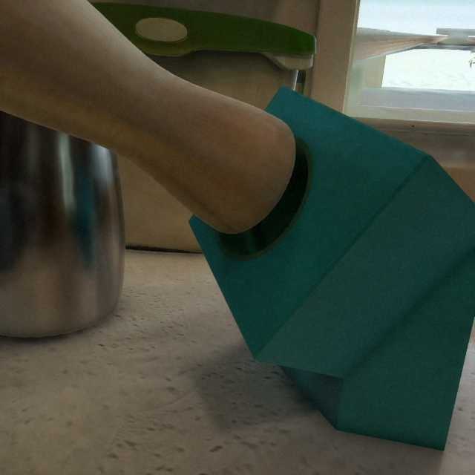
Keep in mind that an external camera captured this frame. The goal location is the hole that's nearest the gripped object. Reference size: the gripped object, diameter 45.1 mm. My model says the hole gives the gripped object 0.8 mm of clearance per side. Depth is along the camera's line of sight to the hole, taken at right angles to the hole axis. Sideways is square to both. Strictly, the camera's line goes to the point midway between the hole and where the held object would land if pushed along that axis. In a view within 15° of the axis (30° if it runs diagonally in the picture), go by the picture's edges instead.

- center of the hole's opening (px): [257, 195]
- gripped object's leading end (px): [252, 179]
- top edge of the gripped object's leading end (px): [283, 126]
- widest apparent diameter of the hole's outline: 128 px
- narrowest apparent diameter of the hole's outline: 73 px
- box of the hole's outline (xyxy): [217, 138, 308, 255]
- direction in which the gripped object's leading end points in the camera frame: [0.74, 0.33, 0.58]
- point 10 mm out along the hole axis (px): [237, 184]
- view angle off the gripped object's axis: 57 degrees
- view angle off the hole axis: 55 degrees
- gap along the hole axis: 0.4 cm
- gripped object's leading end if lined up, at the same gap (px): [249, 191]
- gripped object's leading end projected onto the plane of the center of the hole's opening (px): [260, 184]

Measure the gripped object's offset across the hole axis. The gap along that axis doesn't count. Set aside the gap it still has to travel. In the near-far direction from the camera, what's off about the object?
It's too far from the camera.

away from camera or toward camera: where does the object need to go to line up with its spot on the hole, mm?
toward camera, 2 mm

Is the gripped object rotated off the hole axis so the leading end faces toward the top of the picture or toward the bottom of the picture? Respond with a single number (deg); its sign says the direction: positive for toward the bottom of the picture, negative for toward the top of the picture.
-1

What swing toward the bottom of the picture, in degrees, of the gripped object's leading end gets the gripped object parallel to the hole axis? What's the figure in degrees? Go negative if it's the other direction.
1
